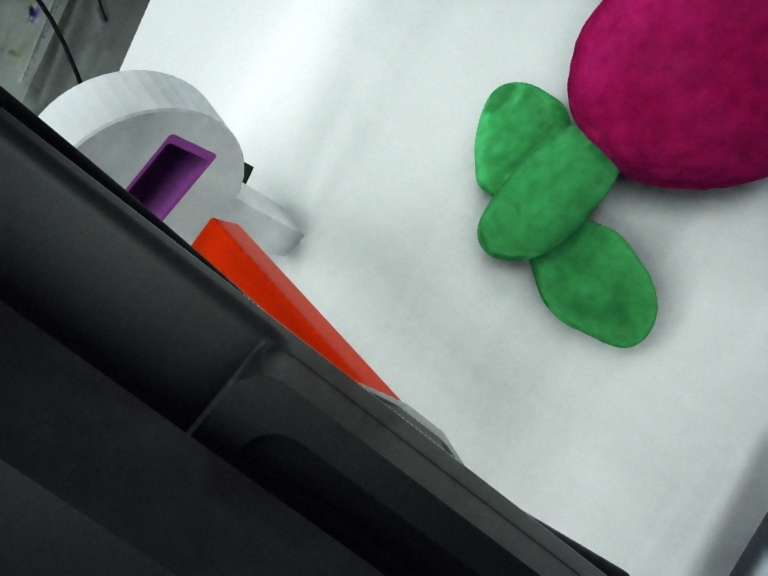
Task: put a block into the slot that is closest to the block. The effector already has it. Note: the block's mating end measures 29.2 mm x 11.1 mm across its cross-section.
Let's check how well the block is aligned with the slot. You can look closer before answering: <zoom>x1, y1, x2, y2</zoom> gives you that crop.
<zoom>50, 70, 290, 310</zoom>
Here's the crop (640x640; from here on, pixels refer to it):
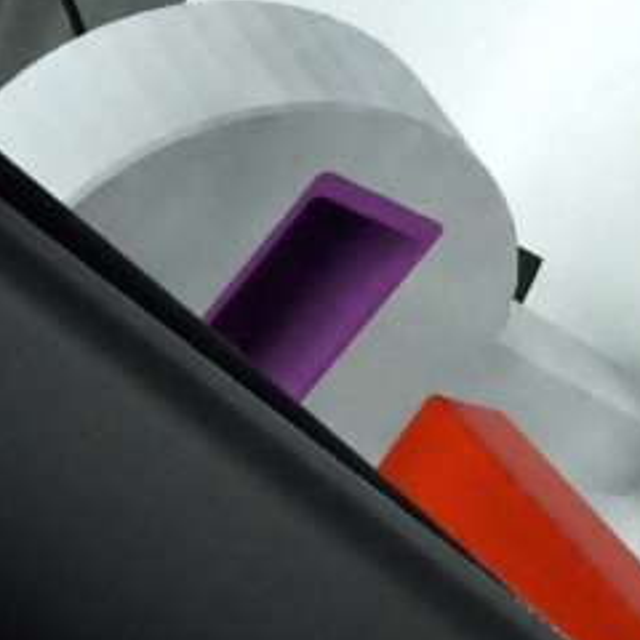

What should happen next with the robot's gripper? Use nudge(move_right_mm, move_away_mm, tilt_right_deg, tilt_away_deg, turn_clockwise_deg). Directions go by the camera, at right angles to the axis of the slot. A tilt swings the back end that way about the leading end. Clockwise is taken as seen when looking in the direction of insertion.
nudge(0.1, -3.7, -7, -2, 1)

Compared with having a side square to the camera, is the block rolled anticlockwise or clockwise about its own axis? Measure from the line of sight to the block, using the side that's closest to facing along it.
anticlockwise

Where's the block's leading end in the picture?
(382, 513)

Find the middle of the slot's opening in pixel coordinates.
(273, 337)

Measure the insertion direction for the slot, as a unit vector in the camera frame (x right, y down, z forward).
[-0.56, -0.71, 0.43]

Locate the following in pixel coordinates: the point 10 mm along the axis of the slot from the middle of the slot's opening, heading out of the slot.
(314, 403)

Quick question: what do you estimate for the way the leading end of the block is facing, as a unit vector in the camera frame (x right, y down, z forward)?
[-0.66, -0.66, 0.36]

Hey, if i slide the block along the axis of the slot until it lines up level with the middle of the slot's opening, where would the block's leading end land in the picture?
(286, 359)
